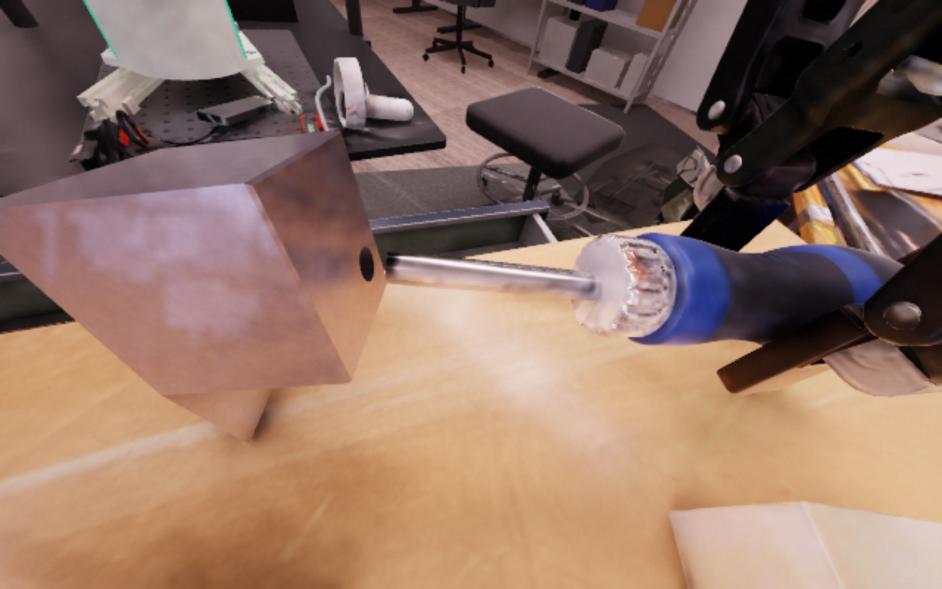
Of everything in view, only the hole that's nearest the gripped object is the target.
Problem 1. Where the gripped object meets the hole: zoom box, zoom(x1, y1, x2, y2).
zoom(320, 150, 500, 330)
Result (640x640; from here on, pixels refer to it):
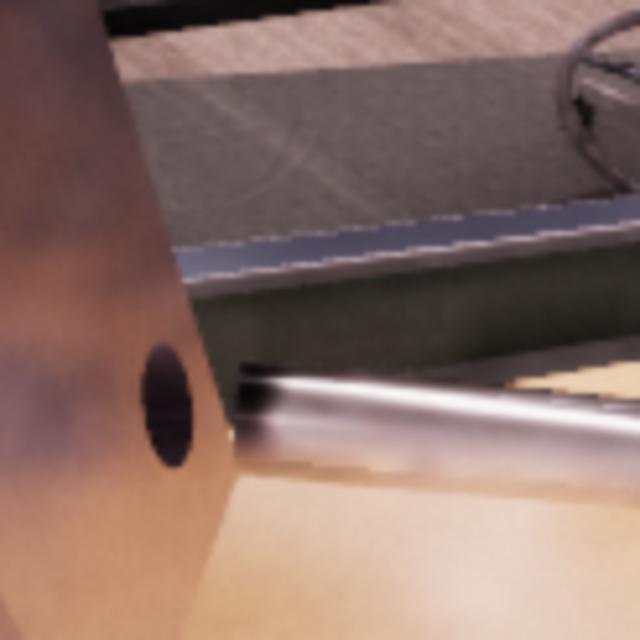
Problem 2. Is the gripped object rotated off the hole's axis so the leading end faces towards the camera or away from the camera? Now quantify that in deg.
16 degrees towards
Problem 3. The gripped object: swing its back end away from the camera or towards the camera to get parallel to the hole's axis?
towards
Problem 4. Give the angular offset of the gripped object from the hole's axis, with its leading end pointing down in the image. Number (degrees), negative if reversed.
-10
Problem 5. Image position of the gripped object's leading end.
[235, 417]
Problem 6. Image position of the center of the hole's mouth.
[169, 406]
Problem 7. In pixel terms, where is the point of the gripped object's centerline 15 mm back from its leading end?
[456, 436]
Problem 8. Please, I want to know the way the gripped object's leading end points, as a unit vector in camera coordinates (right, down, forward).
[-0.97, -0.07, -0.24]
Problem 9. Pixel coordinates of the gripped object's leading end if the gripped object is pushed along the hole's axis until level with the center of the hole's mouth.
[154, 424]
